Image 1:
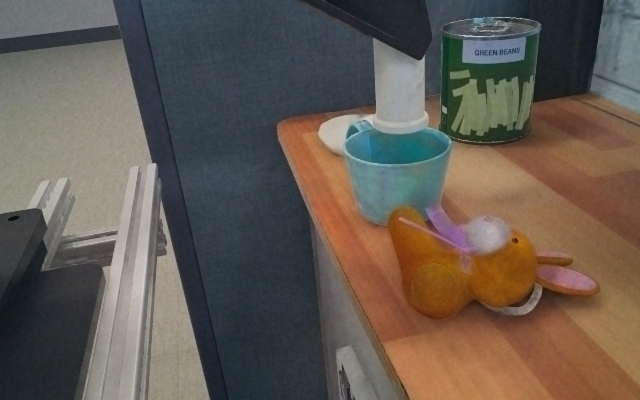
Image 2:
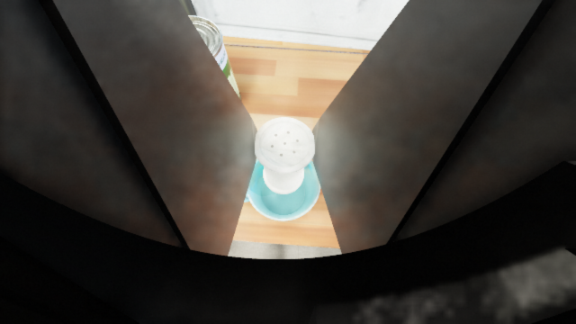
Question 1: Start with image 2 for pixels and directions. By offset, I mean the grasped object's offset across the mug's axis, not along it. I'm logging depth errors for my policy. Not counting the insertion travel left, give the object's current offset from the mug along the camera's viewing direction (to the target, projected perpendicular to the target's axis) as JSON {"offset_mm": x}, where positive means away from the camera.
{"offset_mm": 2.3}
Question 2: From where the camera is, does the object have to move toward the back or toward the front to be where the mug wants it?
front
